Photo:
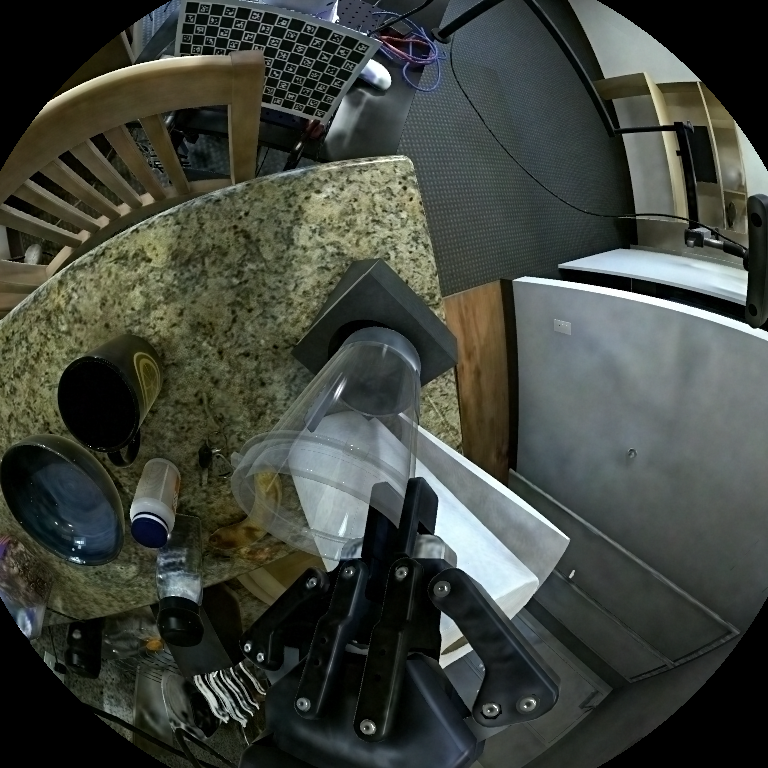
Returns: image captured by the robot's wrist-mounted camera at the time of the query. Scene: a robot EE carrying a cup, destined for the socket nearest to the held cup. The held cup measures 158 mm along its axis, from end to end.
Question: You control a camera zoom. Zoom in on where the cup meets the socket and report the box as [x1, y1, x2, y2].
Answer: [240, 230, 550, 540]
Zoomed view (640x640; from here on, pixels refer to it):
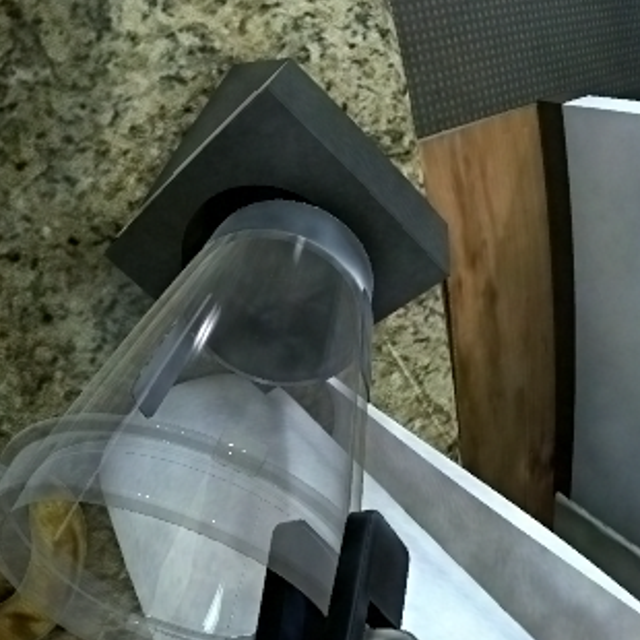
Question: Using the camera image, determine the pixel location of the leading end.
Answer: [288, 274]
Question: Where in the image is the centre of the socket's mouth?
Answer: [264, 264]
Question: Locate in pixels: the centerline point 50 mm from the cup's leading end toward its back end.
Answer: [260, 347]
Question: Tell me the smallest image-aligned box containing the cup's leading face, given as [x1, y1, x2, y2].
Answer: [208, 198, 372, 341]
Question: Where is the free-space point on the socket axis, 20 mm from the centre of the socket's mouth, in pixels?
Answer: [254, 290]
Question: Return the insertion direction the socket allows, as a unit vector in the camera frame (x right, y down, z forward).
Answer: [0.18, -0.59, 0.79]
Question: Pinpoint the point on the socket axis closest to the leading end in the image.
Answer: [261, 272]
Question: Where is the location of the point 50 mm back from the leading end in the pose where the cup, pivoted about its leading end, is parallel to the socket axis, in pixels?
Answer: [262, 348]
